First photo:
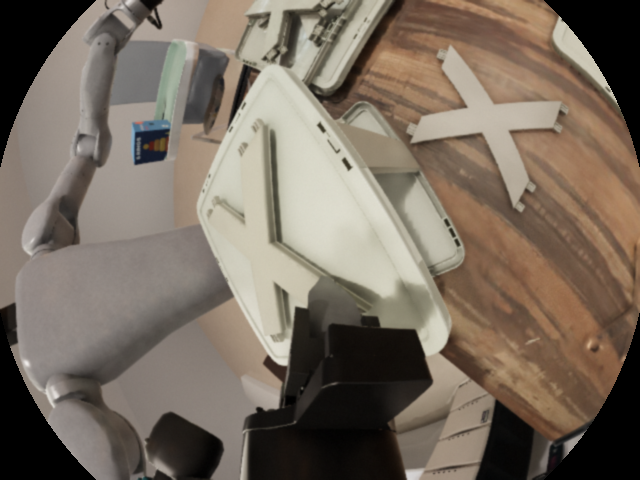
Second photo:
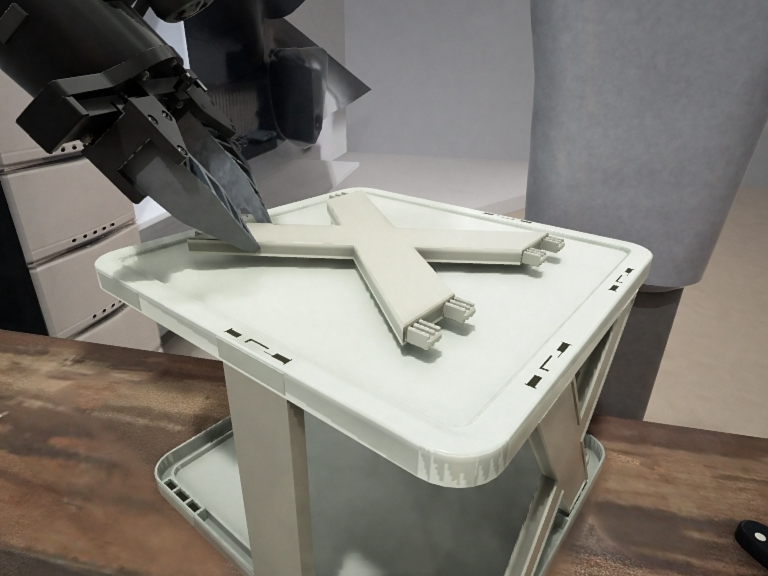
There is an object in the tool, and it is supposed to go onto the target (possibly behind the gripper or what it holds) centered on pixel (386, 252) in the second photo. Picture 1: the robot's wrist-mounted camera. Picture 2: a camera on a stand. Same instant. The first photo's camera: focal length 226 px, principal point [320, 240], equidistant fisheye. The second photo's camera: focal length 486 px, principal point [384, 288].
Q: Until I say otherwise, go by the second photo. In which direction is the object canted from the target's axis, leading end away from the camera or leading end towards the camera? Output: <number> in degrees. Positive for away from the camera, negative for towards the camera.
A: 0
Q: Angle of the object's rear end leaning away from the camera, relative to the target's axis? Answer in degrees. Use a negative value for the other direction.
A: 0
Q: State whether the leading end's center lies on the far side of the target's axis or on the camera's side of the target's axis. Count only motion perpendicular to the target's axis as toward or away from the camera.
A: Camera's side
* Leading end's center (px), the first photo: [266, 250]
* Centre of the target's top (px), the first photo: [265, 252]
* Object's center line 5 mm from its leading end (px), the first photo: [262, 252]
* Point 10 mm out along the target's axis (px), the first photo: [257, 255]
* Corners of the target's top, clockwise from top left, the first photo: [270, 55], [456, 351], [275, 365], [194, 208]
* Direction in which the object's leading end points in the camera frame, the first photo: [0.62, -0.26, 0.74]
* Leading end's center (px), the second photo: [375, 249]
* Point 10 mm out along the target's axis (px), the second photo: [386, 237]
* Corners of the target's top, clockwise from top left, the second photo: [80, 258], [358, 184], [660, 247], [479, 476]
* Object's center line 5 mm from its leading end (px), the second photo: [375, 241]
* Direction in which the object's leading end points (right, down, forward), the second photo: [-0.02, 0.90, 0.43]
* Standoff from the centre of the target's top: 0.48 cm
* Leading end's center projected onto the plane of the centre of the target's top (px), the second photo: [375, 257]
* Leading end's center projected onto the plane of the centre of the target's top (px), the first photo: [270, 248]
